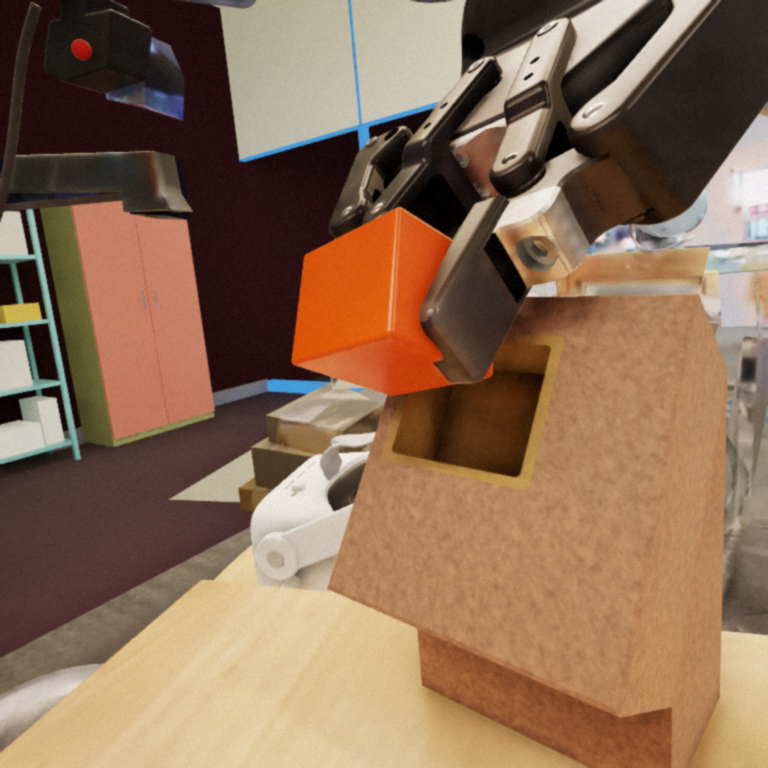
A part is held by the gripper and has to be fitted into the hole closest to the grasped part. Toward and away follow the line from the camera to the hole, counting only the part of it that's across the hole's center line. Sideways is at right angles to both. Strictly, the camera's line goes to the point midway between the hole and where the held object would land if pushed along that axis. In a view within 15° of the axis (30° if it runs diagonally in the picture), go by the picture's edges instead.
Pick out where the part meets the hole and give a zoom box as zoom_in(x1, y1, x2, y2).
zoom_in(270, 170, 650, 550)
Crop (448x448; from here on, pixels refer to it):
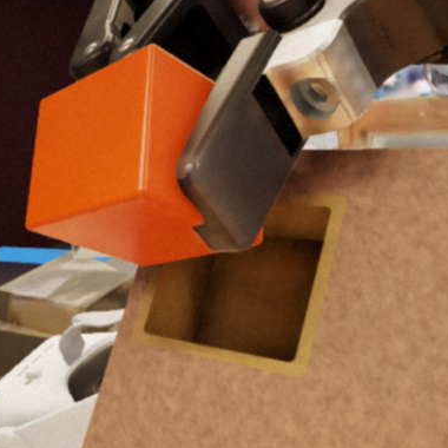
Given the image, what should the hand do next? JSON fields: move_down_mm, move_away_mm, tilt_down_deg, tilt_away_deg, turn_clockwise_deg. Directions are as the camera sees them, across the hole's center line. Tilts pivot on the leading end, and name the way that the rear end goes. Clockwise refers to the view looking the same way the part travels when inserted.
{"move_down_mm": 9.2, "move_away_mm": -11.1, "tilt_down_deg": -11, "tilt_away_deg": -4, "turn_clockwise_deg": 11}
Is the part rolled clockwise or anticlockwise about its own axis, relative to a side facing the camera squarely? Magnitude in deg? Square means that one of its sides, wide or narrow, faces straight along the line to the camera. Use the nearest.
Anticlockwise, 30 degrees
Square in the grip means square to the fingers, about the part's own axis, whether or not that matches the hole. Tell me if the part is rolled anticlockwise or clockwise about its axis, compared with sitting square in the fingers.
Anticlockwise
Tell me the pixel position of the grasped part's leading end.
[202, 194]
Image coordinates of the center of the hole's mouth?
[232, 273]
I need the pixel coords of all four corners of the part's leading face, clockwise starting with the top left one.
[152, 153], [268, 113], [265, 245], [144, 268]
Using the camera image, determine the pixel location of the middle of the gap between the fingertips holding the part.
[138, 228]
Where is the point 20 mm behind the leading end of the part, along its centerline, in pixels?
[134, 164]
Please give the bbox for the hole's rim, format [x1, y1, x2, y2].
[142, 201, 332, 363]
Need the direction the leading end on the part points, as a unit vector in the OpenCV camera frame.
[0.72, 0.24, 0.65]
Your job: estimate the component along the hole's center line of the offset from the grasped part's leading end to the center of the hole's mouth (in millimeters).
10.3 mm
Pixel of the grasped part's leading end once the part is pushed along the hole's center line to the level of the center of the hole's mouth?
[226, 214]
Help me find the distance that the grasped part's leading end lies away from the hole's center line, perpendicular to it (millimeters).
14.4 mm
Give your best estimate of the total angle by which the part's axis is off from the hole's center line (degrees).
12 degrees
